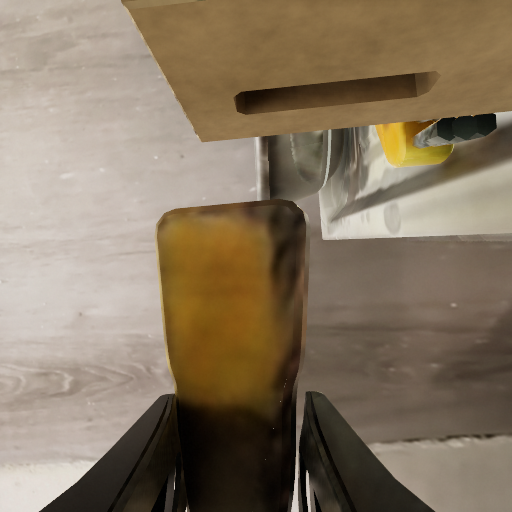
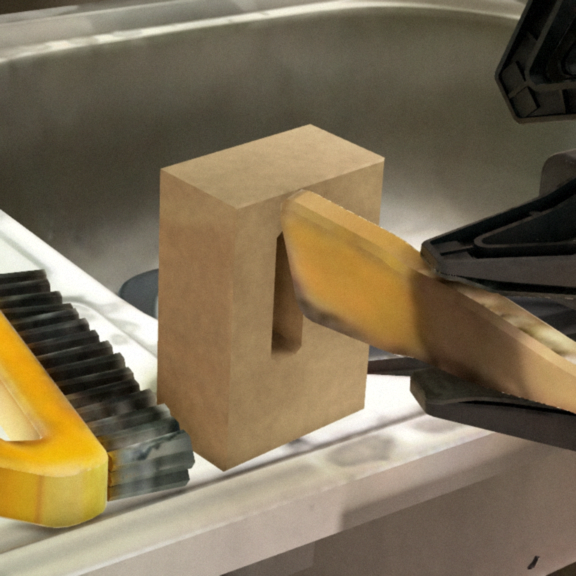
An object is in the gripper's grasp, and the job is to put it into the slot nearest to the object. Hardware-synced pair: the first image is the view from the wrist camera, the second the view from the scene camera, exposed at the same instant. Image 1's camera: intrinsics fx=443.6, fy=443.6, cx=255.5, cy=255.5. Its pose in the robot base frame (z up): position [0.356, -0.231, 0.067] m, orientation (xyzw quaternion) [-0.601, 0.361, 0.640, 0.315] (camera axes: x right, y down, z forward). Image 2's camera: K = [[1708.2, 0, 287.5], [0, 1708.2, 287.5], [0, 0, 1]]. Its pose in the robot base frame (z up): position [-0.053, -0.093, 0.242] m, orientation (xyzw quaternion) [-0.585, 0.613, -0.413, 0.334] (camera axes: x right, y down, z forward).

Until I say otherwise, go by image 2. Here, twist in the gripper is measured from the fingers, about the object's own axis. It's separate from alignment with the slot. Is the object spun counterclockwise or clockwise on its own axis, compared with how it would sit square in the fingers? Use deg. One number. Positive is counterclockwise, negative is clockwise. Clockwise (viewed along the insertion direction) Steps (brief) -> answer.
Across its leading end, its midline runs from (283, 257) to (308, 241)
Square in the fingers, that would run from (283, 253) to (308, 246)
So it's rolled about 18° counterclockwise
Answer: 18

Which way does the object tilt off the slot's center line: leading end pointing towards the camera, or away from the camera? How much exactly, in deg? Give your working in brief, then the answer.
If it were straight, the object would be seen about 50° from end-on
It's seen about 48° from end-on
Its back end leans 50 - 48 = 2° towards the camera, so its leading end points away from the camera
Answer: 2 deg away

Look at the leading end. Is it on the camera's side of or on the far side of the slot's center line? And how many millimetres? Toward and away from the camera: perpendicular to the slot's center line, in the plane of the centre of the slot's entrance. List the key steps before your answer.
Image 2: leading end at (296, 249), slot at (289, 293)
Image 1: leading end at (228, 205), slot at (333, 94)
Let g be the gap along the axis, d the offset away from image 2's camera, and s the offset downward in image 2
s ≈ -10.2 mm
In image 2 it looks -3.6 mm out along the axis: 0.77 g + 0.64 d + 0.01 s = -3.6
In image 1 it looks 19.3 mm out along the axis: 0.92 g - 0.28 d + 0.28 s = 19.3
Solving: g = 16.4 mm, d = -25.2 mm
Answer: 25.2 mm to the camera's side

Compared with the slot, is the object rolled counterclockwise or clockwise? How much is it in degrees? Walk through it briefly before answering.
Across its leading end, its midline runs from (283, 257) to (308, 241)
Matched to the slot, that would run from (283, 254) to (308, 245)
So it's rolled about 14° counterclockwise
Answer: 14 deg counterclockwise
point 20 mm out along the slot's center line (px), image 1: (344, 198)
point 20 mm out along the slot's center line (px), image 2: (343, 323)
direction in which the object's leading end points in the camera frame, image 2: [-0.67, -0.33, 0.66]
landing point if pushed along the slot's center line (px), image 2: (250, 225)
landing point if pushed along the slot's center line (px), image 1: (223, 133)
